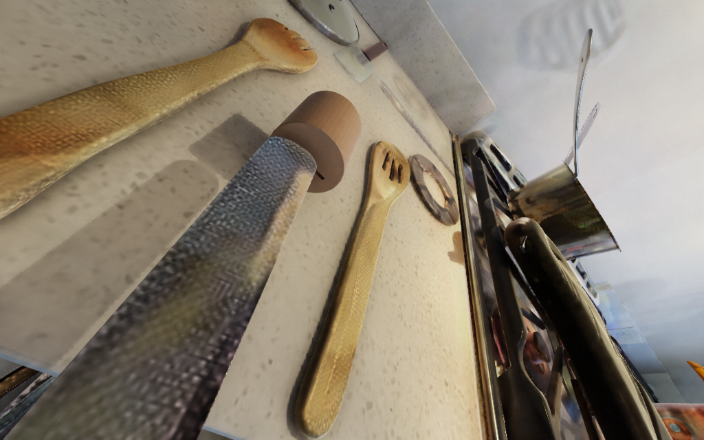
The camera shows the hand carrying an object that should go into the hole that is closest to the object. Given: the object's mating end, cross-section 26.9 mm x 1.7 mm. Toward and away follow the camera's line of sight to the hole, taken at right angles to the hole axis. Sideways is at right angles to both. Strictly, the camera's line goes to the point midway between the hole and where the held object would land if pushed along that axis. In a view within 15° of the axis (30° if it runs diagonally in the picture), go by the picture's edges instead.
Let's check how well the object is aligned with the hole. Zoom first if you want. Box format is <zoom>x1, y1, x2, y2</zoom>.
<zoom>180, 30, 470, 320</zoom>
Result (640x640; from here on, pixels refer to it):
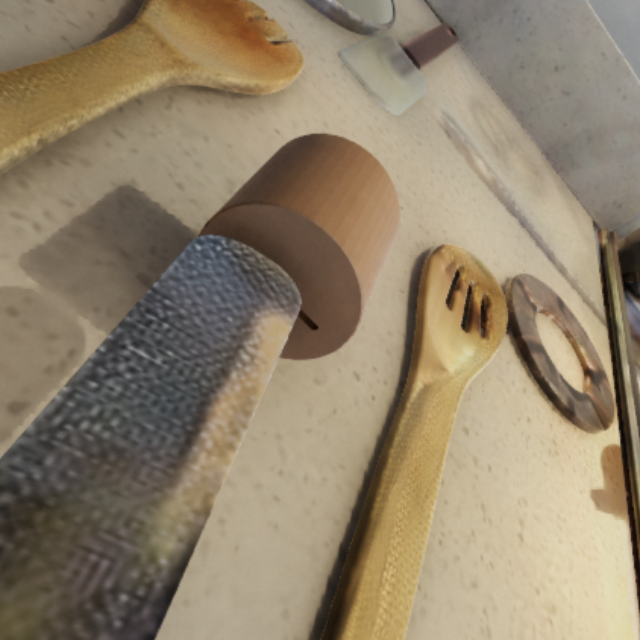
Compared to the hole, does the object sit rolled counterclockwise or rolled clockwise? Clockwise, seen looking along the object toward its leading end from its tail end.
counterclockwise
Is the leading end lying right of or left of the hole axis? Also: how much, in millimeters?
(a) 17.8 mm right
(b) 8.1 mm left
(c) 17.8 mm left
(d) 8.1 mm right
b
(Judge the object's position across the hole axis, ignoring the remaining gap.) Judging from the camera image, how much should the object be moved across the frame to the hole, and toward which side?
8.1 mm toward the right
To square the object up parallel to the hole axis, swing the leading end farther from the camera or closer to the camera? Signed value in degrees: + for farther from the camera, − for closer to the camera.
-5
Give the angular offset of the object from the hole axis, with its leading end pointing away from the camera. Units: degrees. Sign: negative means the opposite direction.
+5
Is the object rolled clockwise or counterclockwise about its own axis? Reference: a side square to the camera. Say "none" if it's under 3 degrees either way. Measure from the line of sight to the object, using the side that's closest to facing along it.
none
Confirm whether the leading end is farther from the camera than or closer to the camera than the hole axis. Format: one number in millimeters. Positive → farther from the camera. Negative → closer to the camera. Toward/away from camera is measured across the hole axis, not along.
-7.9
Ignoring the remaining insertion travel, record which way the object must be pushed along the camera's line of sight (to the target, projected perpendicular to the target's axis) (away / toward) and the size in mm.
Away, 7.9 mm
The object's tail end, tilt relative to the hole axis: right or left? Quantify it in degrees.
right, 4 degrees
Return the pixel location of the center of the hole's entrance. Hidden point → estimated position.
[277, 290]
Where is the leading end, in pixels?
[258, 254]
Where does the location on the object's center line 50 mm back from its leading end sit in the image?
[178, 397]
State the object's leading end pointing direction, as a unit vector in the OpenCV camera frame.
[0.11, -0.68, 0.72]
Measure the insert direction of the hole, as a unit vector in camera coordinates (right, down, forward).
[0.22, -0.68, 0.70]
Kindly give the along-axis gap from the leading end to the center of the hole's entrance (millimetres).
3.4 mm
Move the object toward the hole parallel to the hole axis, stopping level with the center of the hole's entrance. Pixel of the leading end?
[264, 247]
